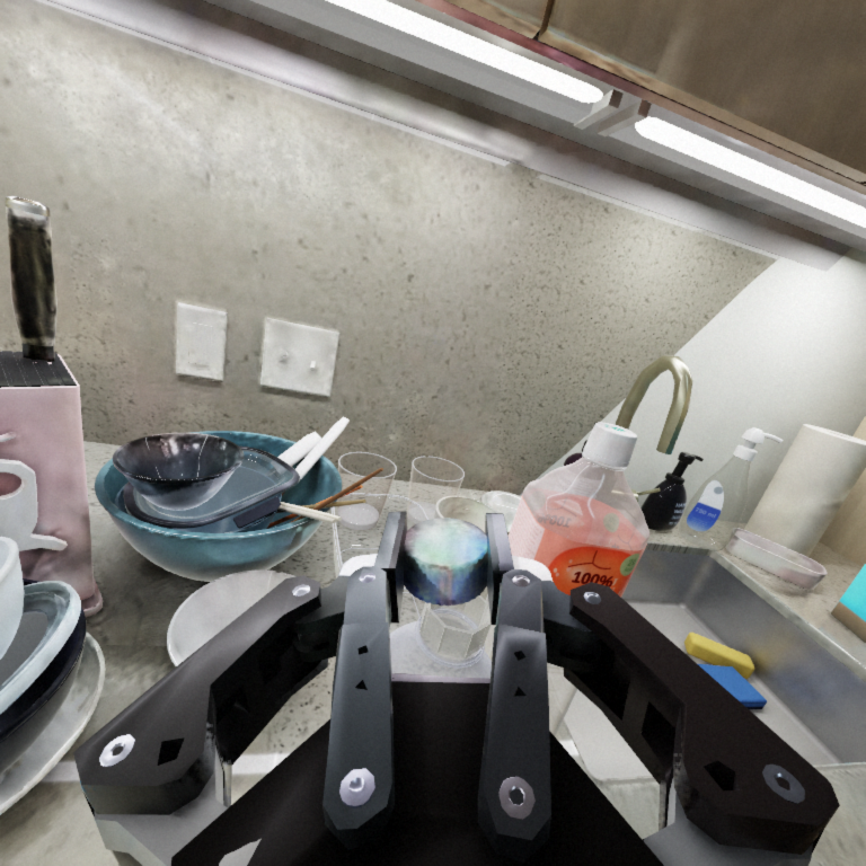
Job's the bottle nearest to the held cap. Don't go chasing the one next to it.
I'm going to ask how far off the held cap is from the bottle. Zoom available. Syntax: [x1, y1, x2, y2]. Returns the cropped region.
[350, 490, 550, 690]
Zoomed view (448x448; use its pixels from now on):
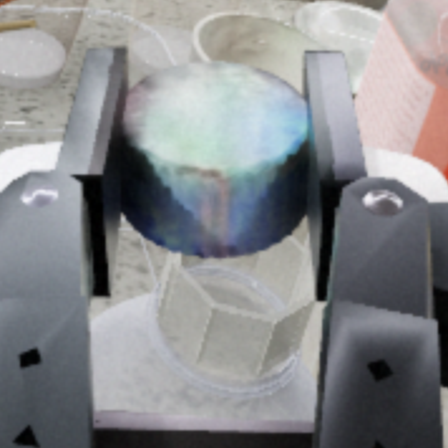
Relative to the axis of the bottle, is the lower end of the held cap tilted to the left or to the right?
Right
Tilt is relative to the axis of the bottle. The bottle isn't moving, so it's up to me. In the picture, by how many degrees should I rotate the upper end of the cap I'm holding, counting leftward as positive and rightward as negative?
-12.5°
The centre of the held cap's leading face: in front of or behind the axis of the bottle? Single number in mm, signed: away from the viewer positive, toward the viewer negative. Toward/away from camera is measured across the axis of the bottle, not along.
-4.7
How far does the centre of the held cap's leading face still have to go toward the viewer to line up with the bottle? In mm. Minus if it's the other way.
-4.7
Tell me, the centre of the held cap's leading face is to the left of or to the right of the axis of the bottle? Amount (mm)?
Left, 8.9 mm
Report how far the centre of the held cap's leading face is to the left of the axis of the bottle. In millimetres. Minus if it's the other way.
8.9
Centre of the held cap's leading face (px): (213, 189)
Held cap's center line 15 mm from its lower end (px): (214, 115)
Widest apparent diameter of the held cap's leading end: 193 px
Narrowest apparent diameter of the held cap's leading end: 128 px
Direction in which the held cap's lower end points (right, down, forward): [-0.01, 0.95, 0.32]
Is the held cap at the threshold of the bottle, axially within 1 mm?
No
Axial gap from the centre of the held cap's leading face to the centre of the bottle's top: 15.4 mm
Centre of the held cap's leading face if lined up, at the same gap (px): (266, 191)
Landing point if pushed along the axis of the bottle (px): (192, 259)
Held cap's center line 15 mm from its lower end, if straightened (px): (234, 117)
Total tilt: 12.8 degrees
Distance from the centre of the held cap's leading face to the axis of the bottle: 10.1 mm
